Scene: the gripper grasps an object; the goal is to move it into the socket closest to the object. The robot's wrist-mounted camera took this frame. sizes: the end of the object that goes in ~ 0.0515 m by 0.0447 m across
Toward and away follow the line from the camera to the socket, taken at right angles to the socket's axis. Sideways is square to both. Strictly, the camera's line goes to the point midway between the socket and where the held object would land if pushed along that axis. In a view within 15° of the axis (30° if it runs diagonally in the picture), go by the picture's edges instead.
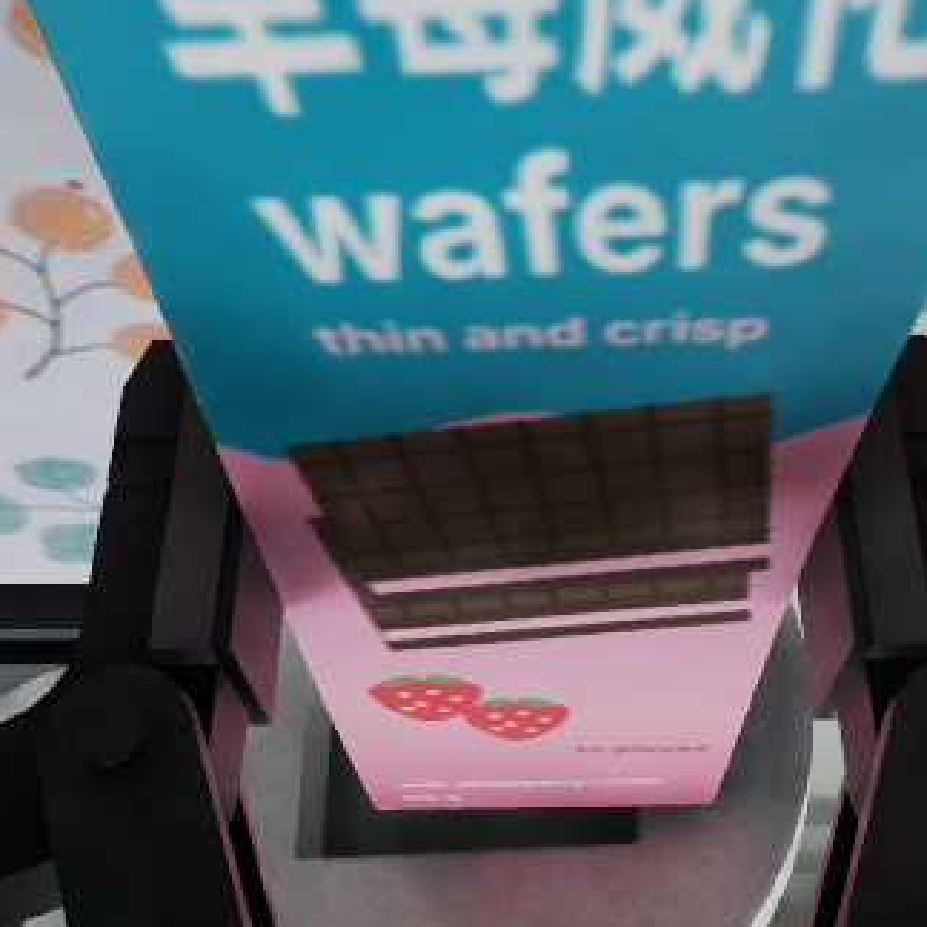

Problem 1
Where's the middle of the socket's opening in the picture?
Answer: x=468, y=698
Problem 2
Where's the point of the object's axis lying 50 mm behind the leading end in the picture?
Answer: x=543, y=545
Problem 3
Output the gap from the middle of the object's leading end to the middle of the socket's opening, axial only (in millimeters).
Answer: 5 mm
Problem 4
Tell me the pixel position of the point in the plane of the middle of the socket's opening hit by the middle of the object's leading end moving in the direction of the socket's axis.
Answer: x=547, y=670
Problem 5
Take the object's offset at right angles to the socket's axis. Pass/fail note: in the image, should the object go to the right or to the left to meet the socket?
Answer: To the left
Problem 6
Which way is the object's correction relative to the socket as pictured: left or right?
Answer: Left
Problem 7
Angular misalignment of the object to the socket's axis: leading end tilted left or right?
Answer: left
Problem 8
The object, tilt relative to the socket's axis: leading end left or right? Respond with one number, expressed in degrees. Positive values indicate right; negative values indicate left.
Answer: -6
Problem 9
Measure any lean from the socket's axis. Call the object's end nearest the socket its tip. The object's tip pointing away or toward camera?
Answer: away
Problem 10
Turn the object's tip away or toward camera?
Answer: toward
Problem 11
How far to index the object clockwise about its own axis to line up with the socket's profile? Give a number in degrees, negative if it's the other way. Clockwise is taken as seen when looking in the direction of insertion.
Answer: 0
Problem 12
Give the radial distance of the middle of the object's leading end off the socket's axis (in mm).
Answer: 13 mm
